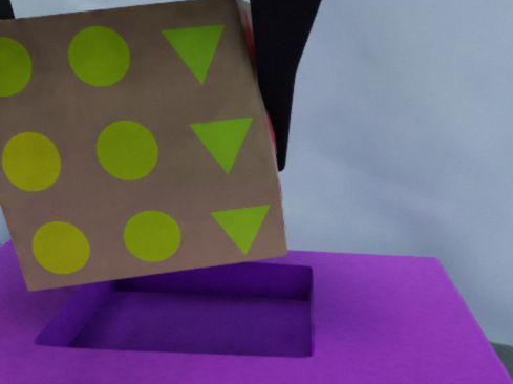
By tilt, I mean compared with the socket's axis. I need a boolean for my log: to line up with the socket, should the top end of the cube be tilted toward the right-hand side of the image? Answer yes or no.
yes
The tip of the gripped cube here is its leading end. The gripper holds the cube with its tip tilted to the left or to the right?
The tip is tilted to the right.
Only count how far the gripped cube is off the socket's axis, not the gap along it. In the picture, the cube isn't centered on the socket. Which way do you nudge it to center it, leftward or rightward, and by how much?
Rightward, 6 mm
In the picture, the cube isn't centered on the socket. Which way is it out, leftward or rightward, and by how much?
Leftward, 6 mm
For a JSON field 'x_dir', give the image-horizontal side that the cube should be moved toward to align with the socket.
right
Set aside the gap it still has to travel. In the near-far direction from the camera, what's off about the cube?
It's too far from the camera.
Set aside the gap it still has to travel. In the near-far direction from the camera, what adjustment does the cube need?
Move it nearer the camera.
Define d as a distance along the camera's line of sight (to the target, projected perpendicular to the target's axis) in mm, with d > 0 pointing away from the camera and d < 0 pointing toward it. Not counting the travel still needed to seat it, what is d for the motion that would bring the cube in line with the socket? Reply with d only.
-3
